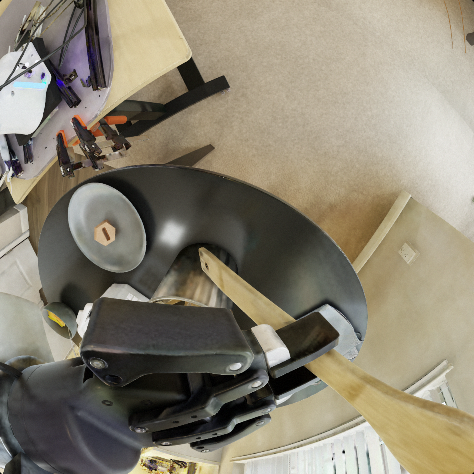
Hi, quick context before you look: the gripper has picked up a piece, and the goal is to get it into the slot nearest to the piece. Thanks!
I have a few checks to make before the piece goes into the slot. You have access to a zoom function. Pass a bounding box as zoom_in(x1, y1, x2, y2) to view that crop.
zoom_in(60, 140, 310, 390)
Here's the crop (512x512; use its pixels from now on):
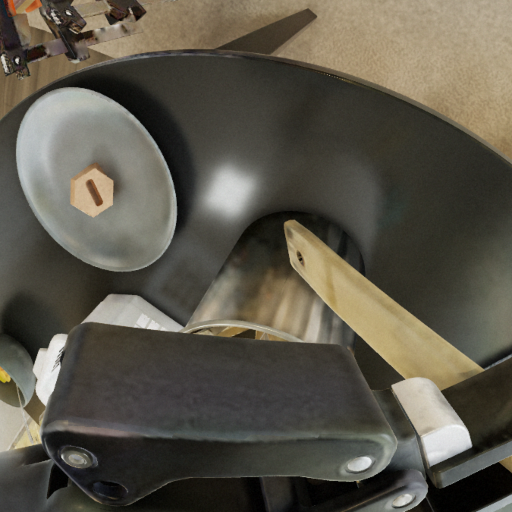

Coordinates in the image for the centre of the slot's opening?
[94, 192]

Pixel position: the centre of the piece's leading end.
[291, 241]

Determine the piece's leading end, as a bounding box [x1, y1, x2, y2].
[282, 219, 299, 262]

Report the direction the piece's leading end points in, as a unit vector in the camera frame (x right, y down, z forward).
[-0.49, -0.29, 0.82]

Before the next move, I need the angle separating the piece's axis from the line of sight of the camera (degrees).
31

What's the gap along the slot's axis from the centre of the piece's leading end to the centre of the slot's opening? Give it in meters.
Can't tell exactly at this size: about 0.2600 to 0.3090 m. A closer look would help.

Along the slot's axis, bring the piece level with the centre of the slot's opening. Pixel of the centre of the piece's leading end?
[93, 192]

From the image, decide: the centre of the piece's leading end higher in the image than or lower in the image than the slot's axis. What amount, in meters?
0.0005 m higher

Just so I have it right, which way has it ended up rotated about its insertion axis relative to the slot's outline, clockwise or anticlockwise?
Clockwise

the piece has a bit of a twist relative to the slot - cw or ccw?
cw

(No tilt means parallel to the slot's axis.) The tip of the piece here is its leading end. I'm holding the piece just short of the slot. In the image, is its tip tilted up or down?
Up

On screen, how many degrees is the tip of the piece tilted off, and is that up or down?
16°, up

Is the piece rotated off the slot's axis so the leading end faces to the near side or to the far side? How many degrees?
17° to the far side

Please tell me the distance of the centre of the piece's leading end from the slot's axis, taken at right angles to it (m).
0.0007
